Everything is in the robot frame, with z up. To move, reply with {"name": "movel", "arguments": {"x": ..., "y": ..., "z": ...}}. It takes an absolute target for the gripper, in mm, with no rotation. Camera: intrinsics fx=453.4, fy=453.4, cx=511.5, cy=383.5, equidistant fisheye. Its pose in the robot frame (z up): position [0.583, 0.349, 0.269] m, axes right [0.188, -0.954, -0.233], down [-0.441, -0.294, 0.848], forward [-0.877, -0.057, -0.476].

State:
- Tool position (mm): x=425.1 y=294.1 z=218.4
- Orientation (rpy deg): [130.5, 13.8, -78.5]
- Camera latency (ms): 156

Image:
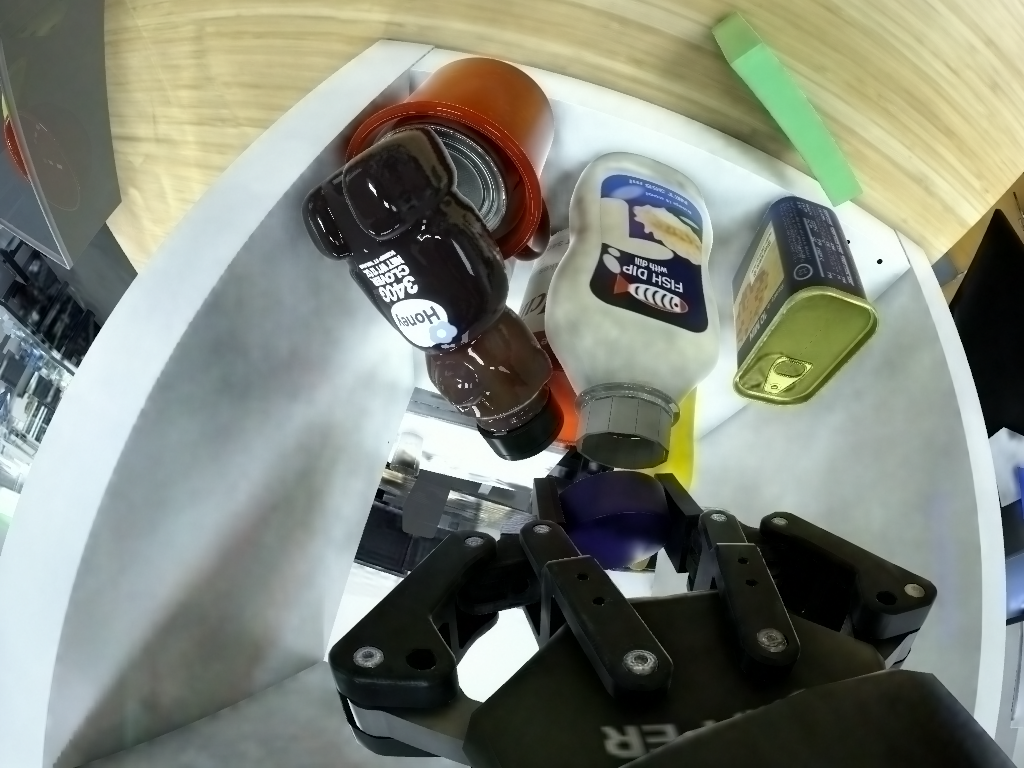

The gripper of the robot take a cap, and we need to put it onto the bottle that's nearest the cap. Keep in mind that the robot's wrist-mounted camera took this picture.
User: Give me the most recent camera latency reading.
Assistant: 156 ms
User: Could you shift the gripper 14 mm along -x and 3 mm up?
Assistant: {"name": "movel", "arguments": {"x": 411.1, "y": 294.1, "z": 221.4}}
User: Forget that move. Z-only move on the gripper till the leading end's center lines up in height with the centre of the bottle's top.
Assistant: {"name": "movel", "arguments": {"x": 425.1, "y": 294.1, "z": 198.7}}
